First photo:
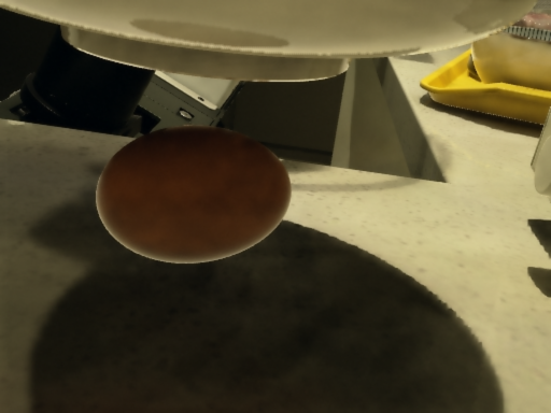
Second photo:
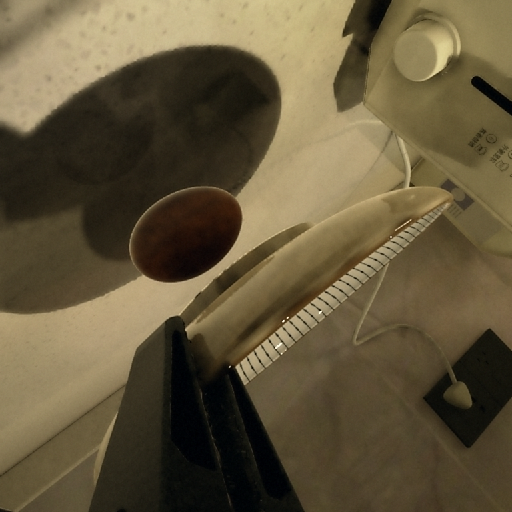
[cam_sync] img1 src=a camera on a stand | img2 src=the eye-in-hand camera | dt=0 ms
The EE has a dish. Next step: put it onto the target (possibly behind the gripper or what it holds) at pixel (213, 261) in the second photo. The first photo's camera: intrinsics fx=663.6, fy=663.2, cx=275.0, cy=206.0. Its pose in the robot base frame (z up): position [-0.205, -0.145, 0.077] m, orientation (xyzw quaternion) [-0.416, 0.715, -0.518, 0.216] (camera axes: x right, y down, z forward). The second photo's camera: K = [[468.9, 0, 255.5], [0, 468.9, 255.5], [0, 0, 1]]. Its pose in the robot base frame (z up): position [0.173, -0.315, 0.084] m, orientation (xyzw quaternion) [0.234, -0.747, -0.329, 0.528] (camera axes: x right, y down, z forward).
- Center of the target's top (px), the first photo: [204, 132]
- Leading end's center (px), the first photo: [209, 49]
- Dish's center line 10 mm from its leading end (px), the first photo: [212, 16]
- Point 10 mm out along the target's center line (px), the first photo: [207, 99]
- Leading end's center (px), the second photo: [241, 286]
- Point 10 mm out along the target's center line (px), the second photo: [226, 276]
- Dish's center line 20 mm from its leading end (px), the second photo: [270, 320]
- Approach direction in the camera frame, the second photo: [-0.63, -0.74, 0.22]
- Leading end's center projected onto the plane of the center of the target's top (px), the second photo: [211, 250]
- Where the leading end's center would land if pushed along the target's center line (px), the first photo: [203, 117]
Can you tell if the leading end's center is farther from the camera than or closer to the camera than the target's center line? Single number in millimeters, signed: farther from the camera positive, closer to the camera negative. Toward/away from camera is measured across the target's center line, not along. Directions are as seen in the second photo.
-16.8
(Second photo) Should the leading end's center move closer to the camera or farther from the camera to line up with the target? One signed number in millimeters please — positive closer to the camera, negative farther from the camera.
-16.8
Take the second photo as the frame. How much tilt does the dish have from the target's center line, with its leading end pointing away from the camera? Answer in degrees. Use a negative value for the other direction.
-0.1
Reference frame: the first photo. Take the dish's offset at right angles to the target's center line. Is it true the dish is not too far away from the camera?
No
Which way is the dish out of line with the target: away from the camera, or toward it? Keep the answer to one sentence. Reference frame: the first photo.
It is out of line away from the camera.
